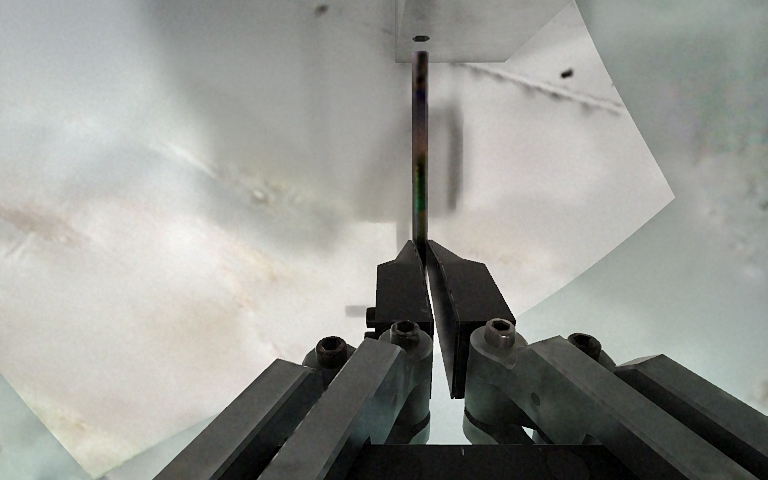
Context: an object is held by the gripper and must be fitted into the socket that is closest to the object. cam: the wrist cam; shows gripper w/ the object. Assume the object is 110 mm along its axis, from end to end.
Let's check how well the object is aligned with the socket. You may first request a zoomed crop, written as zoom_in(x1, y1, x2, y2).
zoom_in(350, 0, 510, 160)
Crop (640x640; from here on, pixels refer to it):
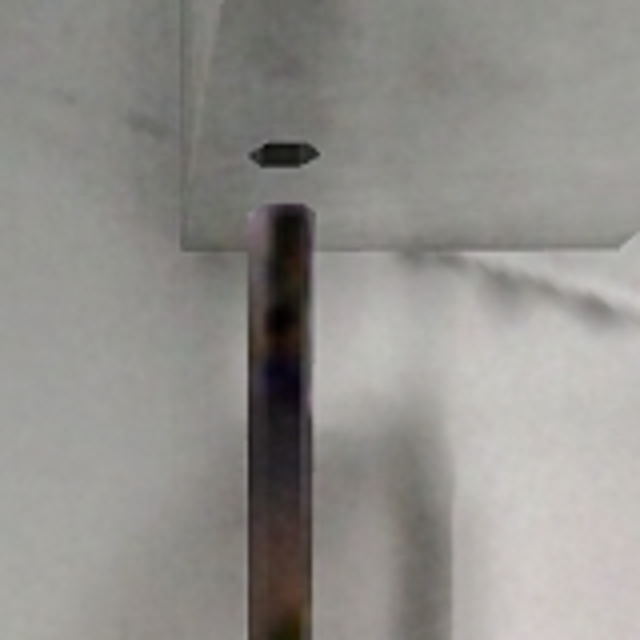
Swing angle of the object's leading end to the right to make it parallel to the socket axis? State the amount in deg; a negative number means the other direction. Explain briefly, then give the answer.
Leading end at [280, 211]
30 mm back along its center line: [279, 599]
If it were straight, that would be at [278, 598]
The difference has a component of 1.1 px to the right
At about 12.11 px/mm, that's 1.1 / 12.11 = 0.1 mm
Its rear end leans asin(0.1 / 30) = 0° that way
=> 0
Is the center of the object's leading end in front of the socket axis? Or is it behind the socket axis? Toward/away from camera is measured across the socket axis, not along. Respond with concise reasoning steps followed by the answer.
Leading end at [280, 211], socket at [284, 155]
Gap along the axis ≈ 5.2 mm
Pushed straight in, it lands at [281, 141]
Its miss has a component of 13.8 px toward the viewer
Scale that way ≈ 4.61 px/mm
Offset = 13.8 / 4.61 = 3.0 mm
=> in front
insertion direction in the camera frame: [-0.01, -0.99, -0.16]
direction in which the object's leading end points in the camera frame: [-0.02, -0.98, -0.19]
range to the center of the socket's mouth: 13.9 cm
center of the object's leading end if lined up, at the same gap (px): [283, 223]
